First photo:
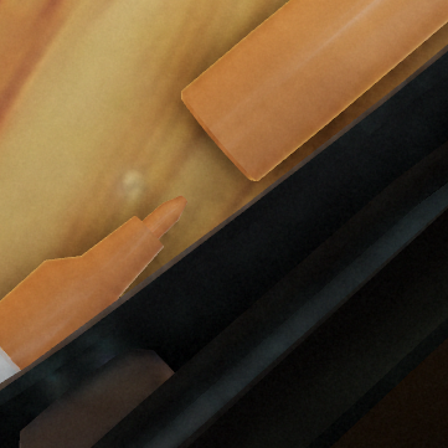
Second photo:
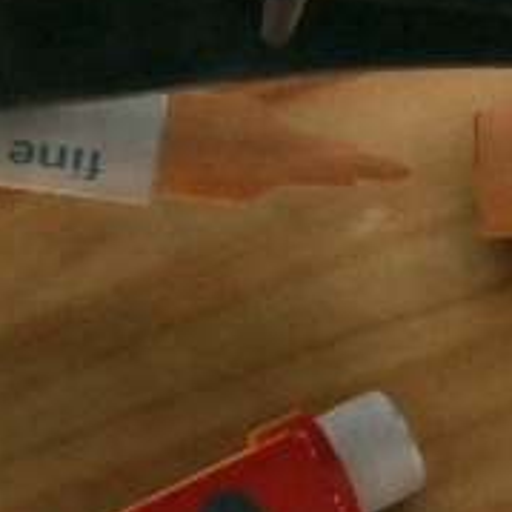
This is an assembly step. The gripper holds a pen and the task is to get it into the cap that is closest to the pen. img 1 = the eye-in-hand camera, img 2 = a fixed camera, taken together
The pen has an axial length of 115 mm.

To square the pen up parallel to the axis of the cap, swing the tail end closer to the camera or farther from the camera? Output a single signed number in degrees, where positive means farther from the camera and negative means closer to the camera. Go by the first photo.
12
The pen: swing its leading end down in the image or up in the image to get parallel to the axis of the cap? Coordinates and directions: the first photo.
down
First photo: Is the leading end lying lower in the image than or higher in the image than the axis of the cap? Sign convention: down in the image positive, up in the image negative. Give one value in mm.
2.7
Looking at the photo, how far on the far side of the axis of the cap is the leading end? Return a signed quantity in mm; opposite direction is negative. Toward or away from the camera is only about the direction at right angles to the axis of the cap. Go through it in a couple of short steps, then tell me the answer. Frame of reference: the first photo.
The first photo: leading end at [184, 198], cap at [216, 138]
The second photo: leading end at [408, 172], cap at [478, 173]
Let g be the gap along the axis, d the offset away from the first photo's camera, and s the offset downward in the first photo
s ≈ 2.7 mm
In the first photo it looks 6.6 mm out along the axis: 1.0 g - 0.07 d = 6.6
In the second photo it looks -0.3 mm across the axis (down is positive): 0.87 d + 0.49 s = -0.3
Solving: g = 6.5 mm, d = -1.9 mm
Answer: -1.9
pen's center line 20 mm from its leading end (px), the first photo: [42, 329]
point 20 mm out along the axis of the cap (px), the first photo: [73, 258]
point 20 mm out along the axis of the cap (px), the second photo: [271, 180]
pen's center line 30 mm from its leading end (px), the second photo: [97, 133]
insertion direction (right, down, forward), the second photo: [1.00, -0.03, -0.08]
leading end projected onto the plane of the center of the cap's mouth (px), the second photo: [476, 170]
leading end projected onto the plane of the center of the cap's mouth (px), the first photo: [232, 158]
